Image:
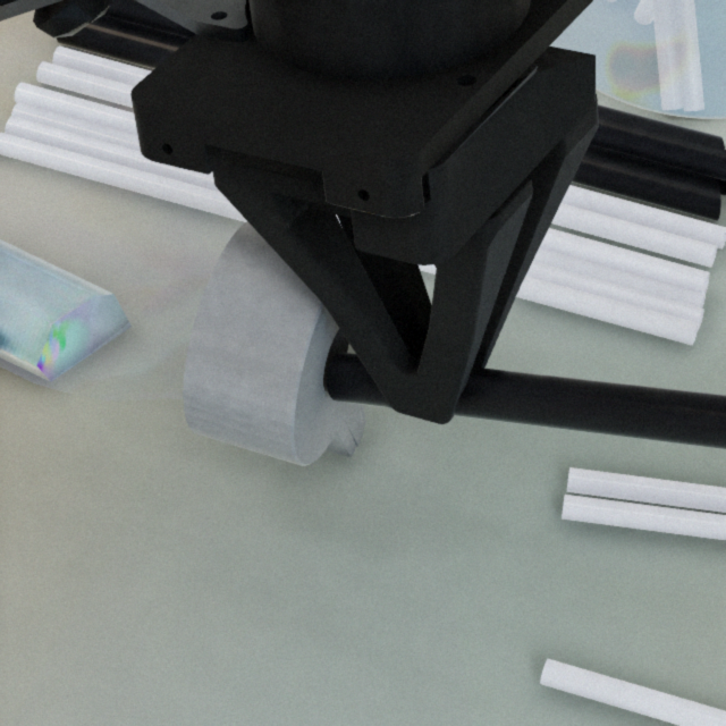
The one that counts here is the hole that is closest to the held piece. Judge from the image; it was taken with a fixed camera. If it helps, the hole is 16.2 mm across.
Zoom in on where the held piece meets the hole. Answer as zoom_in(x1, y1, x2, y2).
zoom_in(280, 230, 550, 500)
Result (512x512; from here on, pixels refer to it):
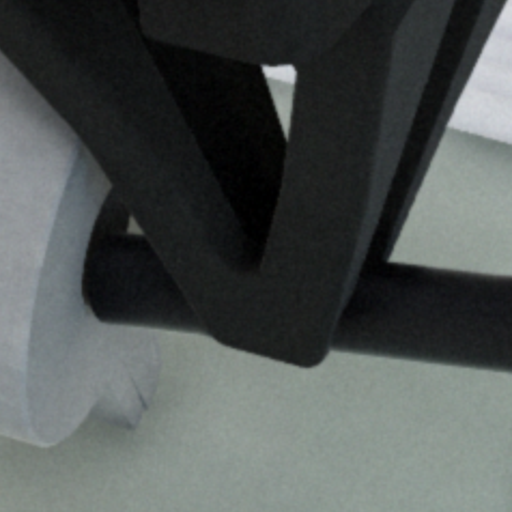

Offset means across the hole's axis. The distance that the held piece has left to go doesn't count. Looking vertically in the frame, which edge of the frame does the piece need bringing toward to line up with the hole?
The top edge

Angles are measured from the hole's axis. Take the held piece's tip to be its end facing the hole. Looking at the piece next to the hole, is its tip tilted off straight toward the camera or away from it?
Its tip is tilted off away from the camera.

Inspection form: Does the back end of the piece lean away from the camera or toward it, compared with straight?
The back end leans 19.5° toward the camera.

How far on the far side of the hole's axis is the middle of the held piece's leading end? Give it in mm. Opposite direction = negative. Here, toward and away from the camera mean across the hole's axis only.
-1

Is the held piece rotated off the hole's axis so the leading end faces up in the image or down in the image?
down

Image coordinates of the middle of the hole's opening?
x=106, y=242

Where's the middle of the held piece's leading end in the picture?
x=114, y=278

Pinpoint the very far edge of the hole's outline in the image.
x=123, y=247

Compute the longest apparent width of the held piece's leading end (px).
93 px

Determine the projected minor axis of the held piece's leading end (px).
52 px

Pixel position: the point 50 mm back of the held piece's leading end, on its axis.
x=469, y=320

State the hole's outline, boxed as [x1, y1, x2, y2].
[81, 177, 131, 306]

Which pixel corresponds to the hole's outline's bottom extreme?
x=88, y=306

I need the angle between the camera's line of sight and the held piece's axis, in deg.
56.0°

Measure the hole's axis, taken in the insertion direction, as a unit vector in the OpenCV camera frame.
[-0.93, -0.27, 0.25]

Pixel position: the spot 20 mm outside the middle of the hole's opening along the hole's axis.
x=260, y=286

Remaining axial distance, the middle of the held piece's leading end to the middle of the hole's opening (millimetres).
2 mm

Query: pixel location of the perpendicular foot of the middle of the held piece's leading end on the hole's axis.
x=124, y=247

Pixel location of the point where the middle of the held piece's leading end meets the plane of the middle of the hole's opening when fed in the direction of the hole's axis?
x=96, y=273
